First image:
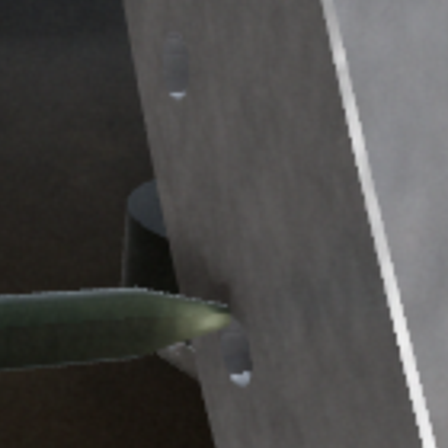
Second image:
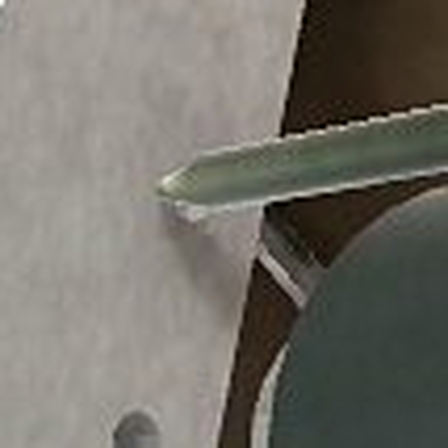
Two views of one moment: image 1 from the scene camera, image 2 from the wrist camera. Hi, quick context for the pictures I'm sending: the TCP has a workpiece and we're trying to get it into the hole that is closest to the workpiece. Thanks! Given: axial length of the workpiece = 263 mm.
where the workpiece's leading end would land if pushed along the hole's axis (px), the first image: (253, 310)
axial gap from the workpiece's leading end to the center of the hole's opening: 3 mm
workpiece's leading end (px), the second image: (164, 190)
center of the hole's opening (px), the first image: (235, 351)
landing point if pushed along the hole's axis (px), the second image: (146, 194)
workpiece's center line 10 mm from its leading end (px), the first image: (125, 323)

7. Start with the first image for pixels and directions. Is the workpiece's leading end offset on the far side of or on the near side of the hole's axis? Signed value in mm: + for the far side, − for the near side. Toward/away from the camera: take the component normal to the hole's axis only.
-5
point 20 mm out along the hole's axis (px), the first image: (33, 395)
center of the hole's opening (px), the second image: (190, 189)

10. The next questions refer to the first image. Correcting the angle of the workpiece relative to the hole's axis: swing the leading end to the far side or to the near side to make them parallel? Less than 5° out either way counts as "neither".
near side

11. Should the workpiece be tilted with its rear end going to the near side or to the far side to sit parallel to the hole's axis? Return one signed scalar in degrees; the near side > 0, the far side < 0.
-7.8
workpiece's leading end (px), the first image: (225, 316)
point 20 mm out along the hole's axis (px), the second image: (327, 163)
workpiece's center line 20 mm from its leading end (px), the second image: (277, 169)

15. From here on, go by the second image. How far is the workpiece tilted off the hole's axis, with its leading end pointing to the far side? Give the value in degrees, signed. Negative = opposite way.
+9.6

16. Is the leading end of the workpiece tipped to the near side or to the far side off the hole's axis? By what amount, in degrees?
9.6° to the far side
